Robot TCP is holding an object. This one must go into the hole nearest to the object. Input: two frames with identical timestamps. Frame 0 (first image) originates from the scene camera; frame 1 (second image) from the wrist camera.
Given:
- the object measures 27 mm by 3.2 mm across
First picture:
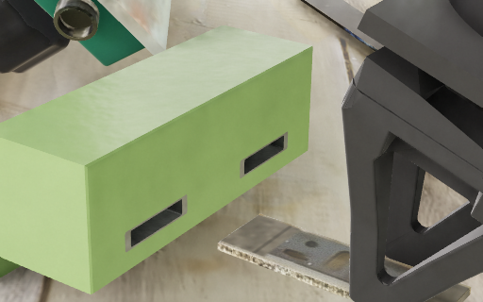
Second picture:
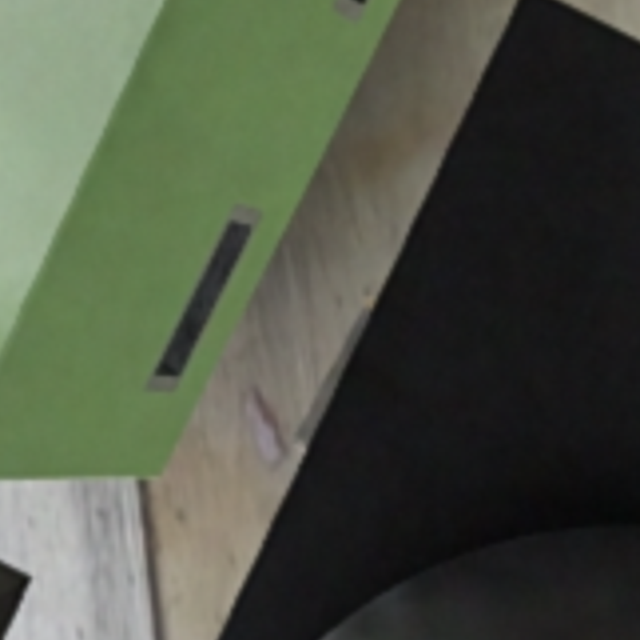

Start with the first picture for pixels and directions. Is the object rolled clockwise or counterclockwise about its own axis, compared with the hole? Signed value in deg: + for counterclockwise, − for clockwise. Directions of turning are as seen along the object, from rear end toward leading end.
-1.1
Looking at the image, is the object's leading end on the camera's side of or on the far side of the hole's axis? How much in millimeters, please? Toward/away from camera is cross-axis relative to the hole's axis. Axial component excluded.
Far side, 0.8 mm
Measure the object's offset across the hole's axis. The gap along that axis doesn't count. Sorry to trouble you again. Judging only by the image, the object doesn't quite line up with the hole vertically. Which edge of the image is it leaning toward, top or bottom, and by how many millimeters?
Top, 6.8 mm
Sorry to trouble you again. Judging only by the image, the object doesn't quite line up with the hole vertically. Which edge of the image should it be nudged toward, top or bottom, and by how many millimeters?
Bottom, 6.8 mm
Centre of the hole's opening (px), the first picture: (157, 222)
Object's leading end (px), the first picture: (239, 231)
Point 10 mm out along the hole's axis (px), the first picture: (179, 230)
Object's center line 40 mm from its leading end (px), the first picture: (338, 266)
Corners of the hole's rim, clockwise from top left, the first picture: (130, 231), (182, 198), (182, 214), (131, 247)
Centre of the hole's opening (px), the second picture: (203, 300)
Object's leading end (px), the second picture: (333, 371)
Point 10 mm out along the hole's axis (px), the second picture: (242, 328)
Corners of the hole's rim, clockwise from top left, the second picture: (229, 220), (253, 226), (179, 377), (153, 375)
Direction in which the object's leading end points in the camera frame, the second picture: [-0.77, -0.51, 0.38]
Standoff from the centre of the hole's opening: 33.1 mm
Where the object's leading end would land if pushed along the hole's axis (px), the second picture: (195, 274)
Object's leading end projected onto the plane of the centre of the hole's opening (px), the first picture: (164, 205)
